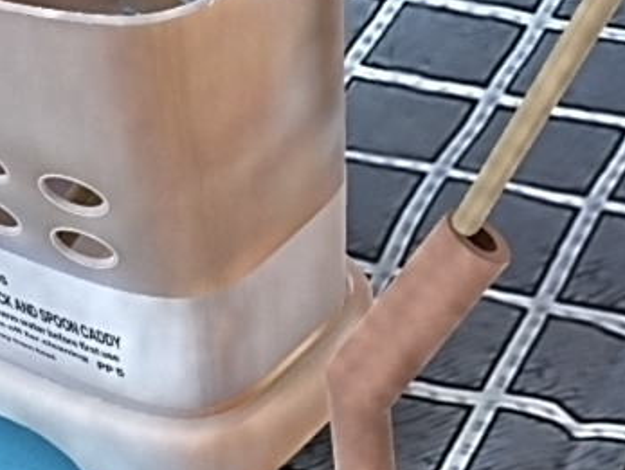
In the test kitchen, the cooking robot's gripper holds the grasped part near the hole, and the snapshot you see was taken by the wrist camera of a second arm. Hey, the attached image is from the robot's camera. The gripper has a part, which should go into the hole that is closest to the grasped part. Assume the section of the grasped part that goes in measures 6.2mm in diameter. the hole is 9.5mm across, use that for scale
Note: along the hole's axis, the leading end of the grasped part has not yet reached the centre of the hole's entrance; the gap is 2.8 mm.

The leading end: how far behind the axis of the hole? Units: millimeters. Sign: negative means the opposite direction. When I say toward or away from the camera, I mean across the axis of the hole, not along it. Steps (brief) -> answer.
Leading end at [462, 228], hole at [478, 236]
Gap along the axis ≈ 2.8 mm
Pushed straight in, it lands at [454, 238]
Its miss has a component of 16.1 px toward the viewer
Scale that way ≈ 2.0 px/mm
Offset = 16.1 / 2.0 = 8.0 mm
Answer: -8.0
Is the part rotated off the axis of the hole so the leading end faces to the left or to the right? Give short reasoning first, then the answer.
Leading end at [462, 228]
50 mm back along its center line: [578, 37]
If it were straight, that would be at [602, 53]
The difference has a component of 28.2 px to the left
At about 4.98 px/mm, that's 28.2 / 4.98 = 5.7 mm
Its back end leans asin(5.7 / 50) = 7° that way, so its leading end points to the right
Answer: Right
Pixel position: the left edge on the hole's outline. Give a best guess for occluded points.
[460, 222]
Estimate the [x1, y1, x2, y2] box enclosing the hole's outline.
[460, 220, 496, 252]
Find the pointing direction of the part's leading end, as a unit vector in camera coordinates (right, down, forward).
[-0.49, 0.74, 0.46]
